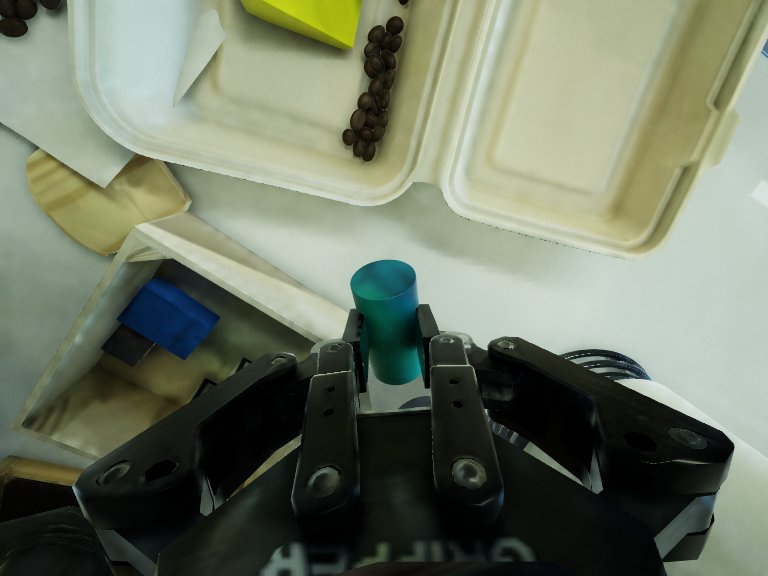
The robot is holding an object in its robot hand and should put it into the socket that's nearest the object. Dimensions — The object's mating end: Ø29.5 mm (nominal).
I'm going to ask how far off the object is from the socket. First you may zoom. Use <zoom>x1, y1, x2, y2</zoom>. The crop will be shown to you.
<zoom>250, 260, 510, 520</zoom>
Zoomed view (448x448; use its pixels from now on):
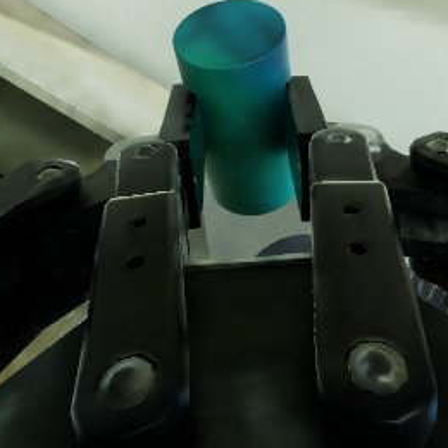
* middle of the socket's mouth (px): [287, 274]
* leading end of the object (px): [254, 177]
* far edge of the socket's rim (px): [272, 243]
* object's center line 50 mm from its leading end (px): [232, 56]
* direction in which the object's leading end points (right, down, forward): [0.14, 0.78, 0.62]
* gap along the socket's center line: 0.0365 m
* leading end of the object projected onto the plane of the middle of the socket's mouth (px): [297, 259]
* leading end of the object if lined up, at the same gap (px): [243, 191]
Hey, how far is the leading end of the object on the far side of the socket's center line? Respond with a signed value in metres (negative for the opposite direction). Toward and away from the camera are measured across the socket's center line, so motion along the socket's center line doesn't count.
0.0040
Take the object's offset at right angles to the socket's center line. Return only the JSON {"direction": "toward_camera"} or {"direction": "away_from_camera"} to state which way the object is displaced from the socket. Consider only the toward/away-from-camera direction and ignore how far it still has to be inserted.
{"direction": "away_from_camera"}
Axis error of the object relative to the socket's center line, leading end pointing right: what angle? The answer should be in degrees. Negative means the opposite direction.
-11
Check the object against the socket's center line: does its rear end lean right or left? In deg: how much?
right, 11°
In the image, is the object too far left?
No
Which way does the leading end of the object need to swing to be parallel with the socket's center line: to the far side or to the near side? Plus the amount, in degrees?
near side, 20°
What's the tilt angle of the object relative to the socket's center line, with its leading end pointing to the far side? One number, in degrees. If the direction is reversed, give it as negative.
20
